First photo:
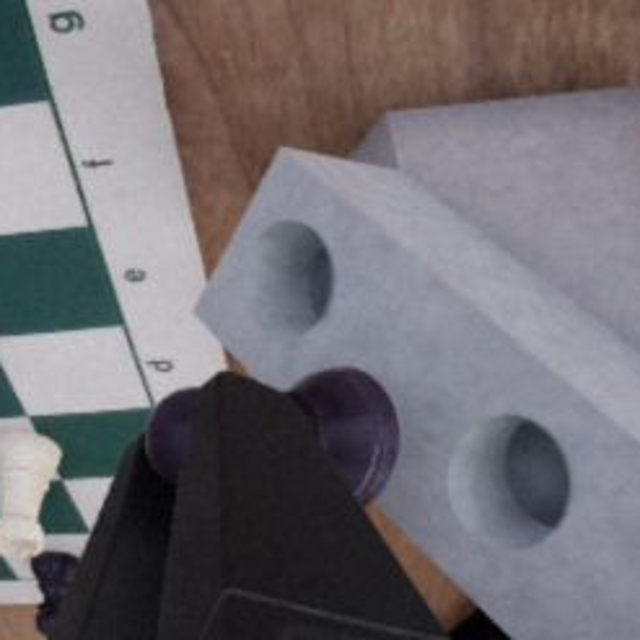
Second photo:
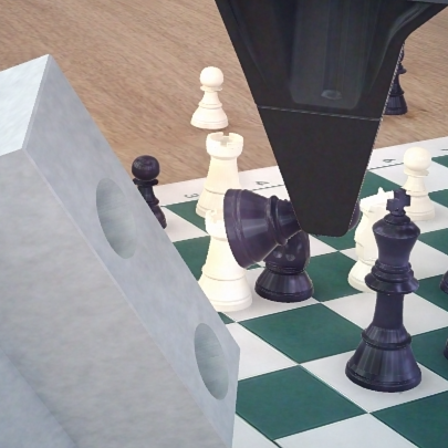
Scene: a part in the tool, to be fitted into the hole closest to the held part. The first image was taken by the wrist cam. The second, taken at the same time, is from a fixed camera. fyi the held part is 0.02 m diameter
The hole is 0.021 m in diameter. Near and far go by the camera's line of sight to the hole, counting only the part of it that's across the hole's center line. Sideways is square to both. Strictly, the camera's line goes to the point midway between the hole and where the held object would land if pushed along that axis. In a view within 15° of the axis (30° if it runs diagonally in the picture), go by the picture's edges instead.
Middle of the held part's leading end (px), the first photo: [341, 440]
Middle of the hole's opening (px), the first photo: [506, 482]
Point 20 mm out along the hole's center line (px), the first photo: [434, 502]
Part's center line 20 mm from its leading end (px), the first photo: [232, 438]
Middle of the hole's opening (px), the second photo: [116, 218]
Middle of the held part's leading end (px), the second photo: [236, 228]
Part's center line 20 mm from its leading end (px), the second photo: [314, 213]
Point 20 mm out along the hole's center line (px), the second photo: [188, 195]
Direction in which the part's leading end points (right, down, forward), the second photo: [-0.93, 0.21, 0.30]
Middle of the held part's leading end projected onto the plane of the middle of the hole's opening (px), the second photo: [142, 257]
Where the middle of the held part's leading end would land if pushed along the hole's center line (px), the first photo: [445, 424]

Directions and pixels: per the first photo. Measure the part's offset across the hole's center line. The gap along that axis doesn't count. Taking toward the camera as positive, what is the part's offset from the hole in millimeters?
-8.5 mm

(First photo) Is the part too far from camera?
Yes

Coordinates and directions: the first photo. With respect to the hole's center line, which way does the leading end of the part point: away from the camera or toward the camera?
Toward

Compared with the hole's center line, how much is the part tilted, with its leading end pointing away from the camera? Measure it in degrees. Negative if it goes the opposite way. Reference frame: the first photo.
-2.3

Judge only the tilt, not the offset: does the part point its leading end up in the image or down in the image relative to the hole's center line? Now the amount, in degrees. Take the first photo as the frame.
5.3° down

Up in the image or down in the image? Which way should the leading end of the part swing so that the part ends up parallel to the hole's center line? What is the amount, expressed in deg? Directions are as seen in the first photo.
5.3° up

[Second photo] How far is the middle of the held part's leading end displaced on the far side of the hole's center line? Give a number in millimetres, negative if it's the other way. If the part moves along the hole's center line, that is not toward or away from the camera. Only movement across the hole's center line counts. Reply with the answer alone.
8.0
